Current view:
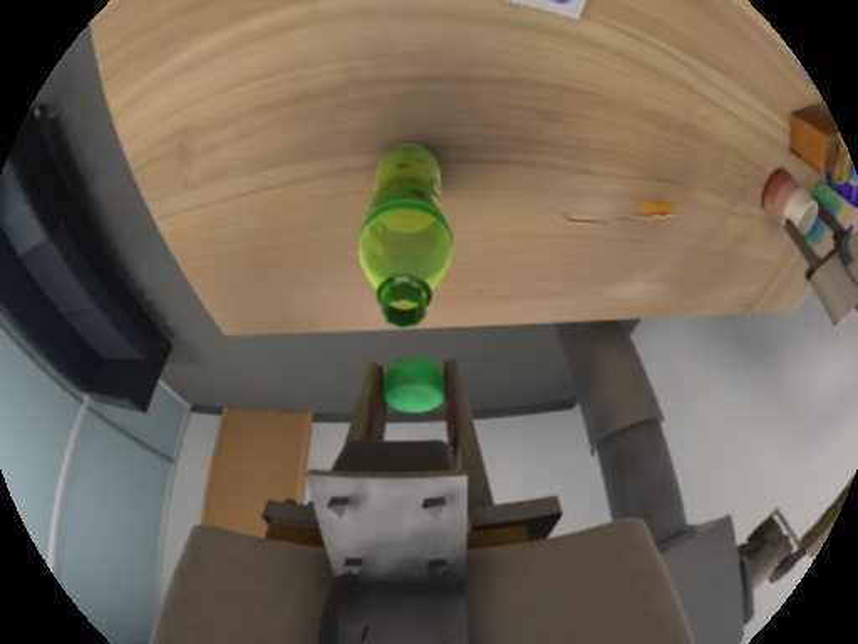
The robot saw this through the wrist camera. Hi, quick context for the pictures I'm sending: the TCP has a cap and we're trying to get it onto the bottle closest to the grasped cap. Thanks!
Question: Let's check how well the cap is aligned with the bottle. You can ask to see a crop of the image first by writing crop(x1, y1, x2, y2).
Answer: crop(320, 220, 500, 400)
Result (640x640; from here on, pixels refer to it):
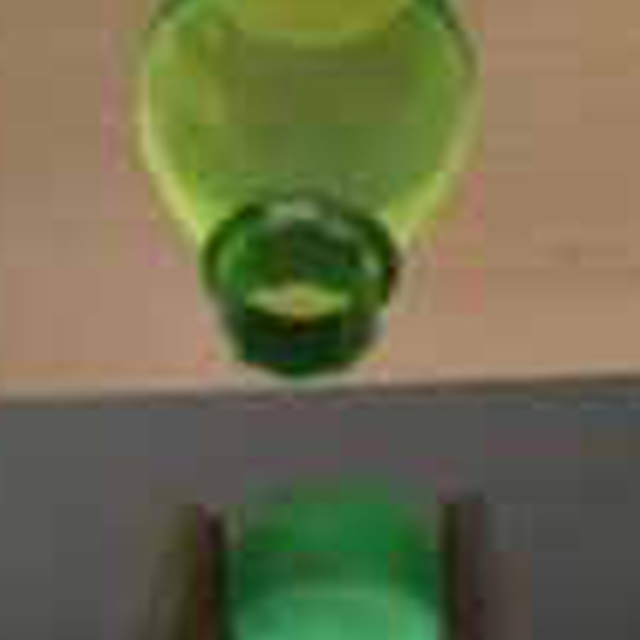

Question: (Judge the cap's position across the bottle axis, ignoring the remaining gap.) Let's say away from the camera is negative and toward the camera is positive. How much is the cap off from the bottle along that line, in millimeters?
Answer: -10 mm

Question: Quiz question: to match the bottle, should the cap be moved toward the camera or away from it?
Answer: Toward it

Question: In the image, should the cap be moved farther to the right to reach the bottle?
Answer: No

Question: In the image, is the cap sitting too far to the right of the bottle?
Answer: Yes
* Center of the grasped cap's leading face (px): [336, 545]
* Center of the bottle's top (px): [298, 331]
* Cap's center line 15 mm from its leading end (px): [335, 635]
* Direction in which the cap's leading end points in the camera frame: [-0.02, -0.73, 0.69]
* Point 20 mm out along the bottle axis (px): [296, 436]
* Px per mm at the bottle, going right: 6.5
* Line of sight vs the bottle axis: 48°
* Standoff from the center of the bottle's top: 3.2 cm
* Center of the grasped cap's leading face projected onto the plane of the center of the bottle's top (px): [334, 374]
